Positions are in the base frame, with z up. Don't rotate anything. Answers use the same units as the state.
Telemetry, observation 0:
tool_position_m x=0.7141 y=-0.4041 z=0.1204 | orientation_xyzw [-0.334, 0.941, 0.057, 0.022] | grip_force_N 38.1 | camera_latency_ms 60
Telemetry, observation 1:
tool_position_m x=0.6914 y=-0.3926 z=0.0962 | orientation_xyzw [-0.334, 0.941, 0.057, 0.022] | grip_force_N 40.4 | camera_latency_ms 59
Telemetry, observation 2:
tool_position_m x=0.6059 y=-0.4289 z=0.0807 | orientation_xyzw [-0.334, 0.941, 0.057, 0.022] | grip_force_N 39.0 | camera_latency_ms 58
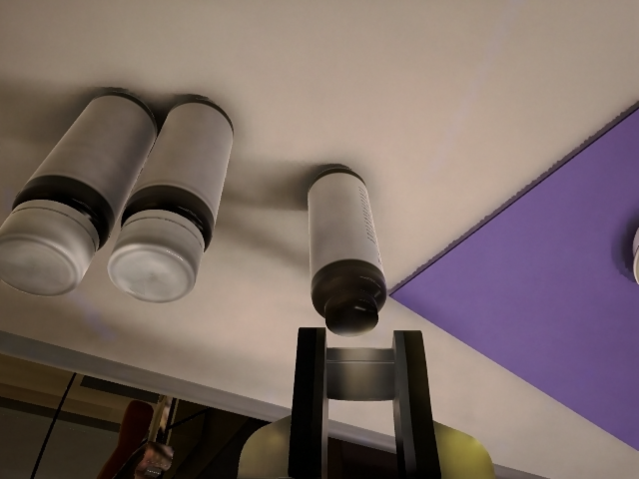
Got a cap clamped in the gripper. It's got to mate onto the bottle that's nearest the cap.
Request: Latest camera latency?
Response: 58 ms

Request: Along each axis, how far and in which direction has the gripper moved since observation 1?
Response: x=-0.0855 y=-0.0363 z=-0.0155

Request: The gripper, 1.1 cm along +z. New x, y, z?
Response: x=0.6059 y=-0.4289 z=0.0917
